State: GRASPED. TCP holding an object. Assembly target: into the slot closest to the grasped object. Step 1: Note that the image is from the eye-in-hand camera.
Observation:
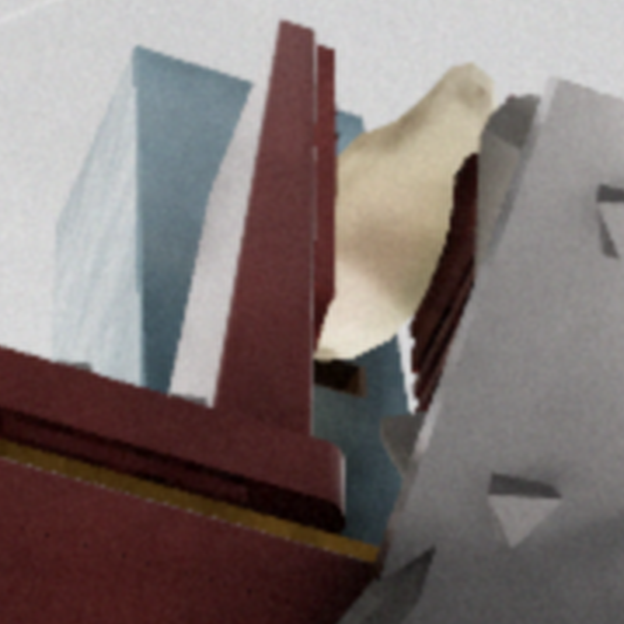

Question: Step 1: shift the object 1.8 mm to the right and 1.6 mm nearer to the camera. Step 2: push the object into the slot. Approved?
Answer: Not yet. That move goes the wrong way. Swing the object's rear end 8° nearer to the camera, pivoting on its leading end. Twist it 5° anticlockwise, as seen from its rear end. Shift the object 1.8 mm to the left and 1.6 mm nearer to the camera. Then slide it straight in.

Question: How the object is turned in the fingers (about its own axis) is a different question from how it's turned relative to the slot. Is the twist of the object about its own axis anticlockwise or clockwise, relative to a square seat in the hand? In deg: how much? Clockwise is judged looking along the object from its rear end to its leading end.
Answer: anticlockwise, 2°

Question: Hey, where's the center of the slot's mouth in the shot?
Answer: (282, 359)

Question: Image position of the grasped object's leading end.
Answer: (307, 349)

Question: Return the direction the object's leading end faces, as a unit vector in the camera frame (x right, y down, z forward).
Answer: [-0.45, 0.74, 0.50]

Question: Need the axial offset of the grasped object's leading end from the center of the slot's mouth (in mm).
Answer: 1.6 mm

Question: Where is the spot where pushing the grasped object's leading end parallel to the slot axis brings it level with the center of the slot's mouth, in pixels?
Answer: (301, 360)

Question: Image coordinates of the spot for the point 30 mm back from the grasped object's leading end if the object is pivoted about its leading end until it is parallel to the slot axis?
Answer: (435, 127)
